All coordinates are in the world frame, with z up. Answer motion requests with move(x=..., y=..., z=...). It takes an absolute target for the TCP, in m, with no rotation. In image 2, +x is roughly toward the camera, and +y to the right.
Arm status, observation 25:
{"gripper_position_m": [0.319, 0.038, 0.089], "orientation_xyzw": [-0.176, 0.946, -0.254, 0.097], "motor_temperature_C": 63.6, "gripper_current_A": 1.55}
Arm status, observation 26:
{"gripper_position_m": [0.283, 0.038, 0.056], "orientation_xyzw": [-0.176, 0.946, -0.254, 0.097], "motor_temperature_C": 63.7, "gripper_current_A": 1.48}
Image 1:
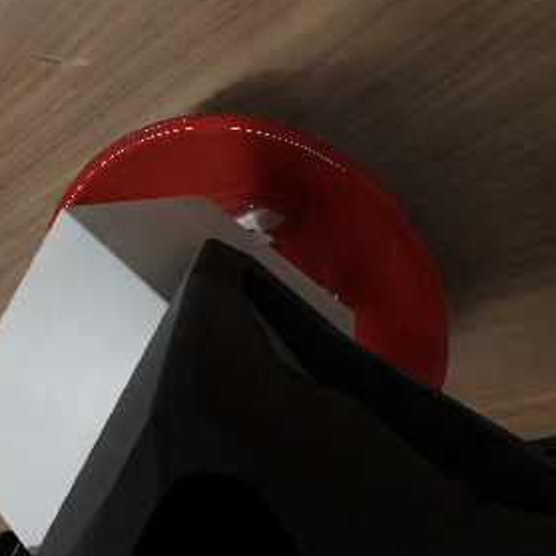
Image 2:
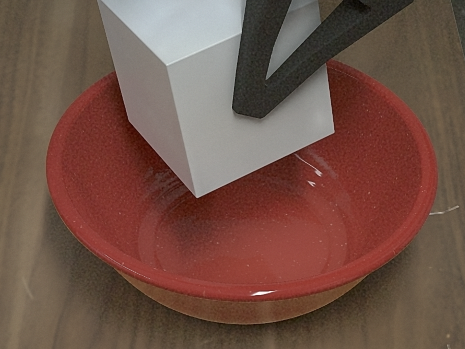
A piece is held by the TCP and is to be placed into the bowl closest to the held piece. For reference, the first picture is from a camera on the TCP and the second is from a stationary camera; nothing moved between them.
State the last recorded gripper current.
1.48 A

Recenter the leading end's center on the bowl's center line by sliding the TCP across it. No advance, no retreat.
move(x=0.294, y=0.043, z=0.056)

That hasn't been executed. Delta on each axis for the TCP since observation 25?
[-0.036, 0.000, -0.033]
